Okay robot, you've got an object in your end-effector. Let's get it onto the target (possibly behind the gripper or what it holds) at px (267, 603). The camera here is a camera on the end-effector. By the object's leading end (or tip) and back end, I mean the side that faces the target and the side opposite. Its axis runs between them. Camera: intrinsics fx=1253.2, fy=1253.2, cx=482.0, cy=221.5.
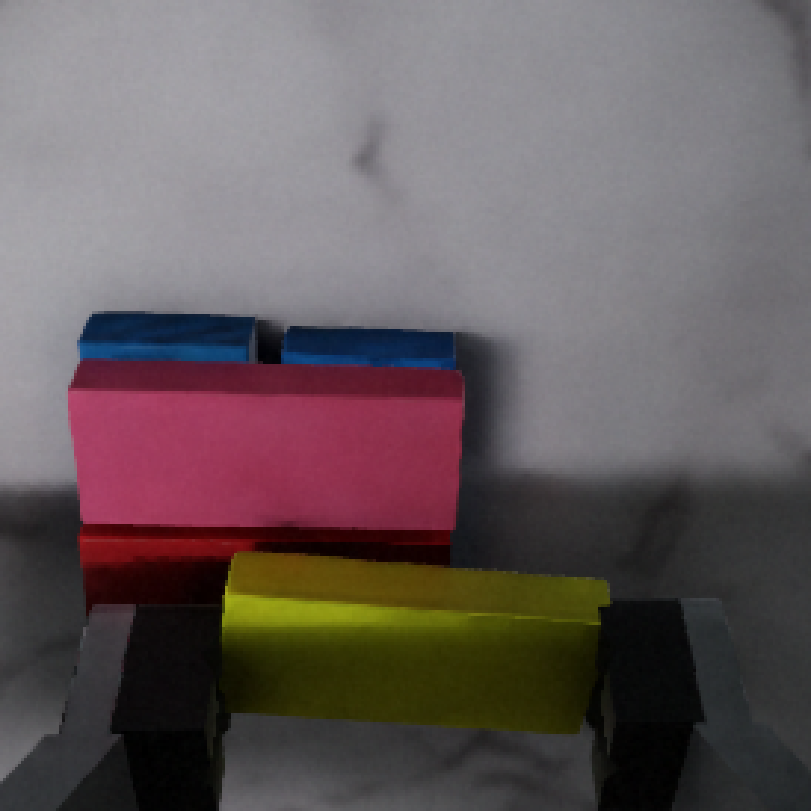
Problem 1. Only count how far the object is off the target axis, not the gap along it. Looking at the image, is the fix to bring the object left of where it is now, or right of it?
The fix is to bring it left.
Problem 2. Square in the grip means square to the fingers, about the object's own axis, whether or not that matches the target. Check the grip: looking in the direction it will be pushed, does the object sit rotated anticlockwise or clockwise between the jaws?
It sits rotated clockwise between the jaws.
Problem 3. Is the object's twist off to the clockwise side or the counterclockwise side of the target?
clockwise
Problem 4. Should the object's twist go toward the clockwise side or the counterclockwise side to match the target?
counterclockwise
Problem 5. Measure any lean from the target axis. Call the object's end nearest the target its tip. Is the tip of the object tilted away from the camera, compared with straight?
No
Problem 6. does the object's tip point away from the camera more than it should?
no
